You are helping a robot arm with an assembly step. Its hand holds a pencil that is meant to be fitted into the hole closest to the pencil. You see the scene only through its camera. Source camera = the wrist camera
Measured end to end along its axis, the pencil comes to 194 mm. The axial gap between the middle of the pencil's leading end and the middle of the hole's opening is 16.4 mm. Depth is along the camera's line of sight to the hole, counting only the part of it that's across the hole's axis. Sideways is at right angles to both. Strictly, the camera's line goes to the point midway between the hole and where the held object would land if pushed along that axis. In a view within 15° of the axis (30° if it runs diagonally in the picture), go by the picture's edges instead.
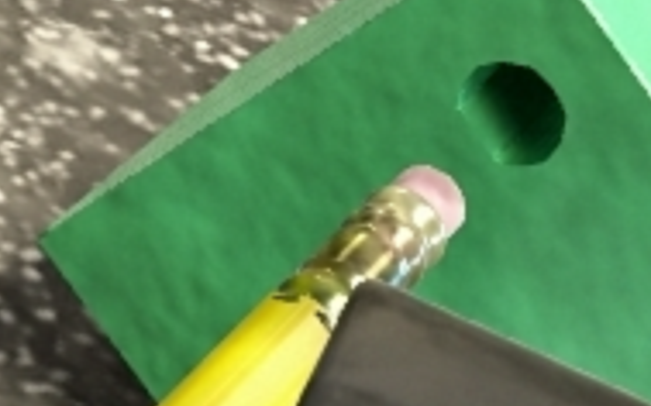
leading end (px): [434, 195]
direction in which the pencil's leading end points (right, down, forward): [0.54, -0.49, 0.68]
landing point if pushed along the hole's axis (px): [515, 112]
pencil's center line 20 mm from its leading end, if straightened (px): [323, 310]
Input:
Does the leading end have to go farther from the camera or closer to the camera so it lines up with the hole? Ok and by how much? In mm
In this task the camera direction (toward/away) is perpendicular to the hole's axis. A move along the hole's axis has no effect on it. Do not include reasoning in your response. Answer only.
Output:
0 mm
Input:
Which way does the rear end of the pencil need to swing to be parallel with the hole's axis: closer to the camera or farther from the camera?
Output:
closer
